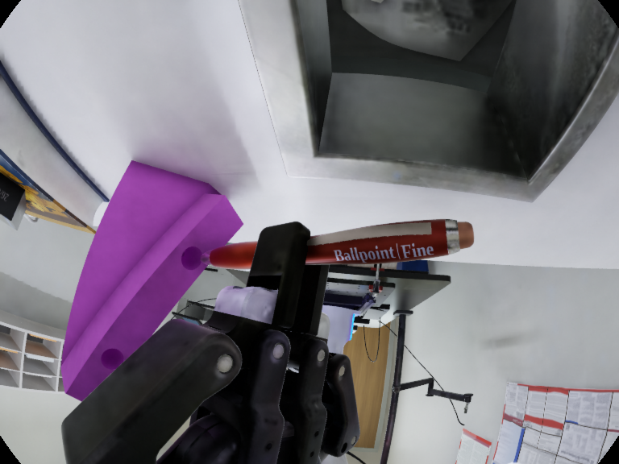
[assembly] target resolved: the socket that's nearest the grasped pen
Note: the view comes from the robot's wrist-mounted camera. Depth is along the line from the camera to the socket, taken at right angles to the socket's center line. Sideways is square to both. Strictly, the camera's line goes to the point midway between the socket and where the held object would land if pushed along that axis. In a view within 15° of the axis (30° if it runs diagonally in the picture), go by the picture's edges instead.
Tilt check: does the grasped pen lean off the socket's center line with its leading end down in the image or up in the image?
down
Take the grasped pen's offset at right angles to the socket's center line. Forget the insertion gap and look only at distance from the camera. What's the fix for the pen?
Move it toward the camera.
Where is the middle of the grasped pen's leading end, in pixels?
(202, 258)
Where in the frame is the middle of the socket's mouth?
(192, 258)
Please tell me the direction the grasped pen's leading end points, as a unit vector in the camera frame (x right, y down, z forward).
[-0.82, 0.11, 0.56]
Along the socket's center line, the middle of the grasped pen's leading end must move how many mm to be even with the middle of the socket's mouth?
1.7 mm
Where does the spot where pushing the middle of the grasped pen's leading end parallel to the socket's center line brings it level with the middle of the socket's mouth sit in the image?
(200, 258)
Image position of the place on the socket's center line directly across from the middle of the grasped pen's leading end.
(193, 259)
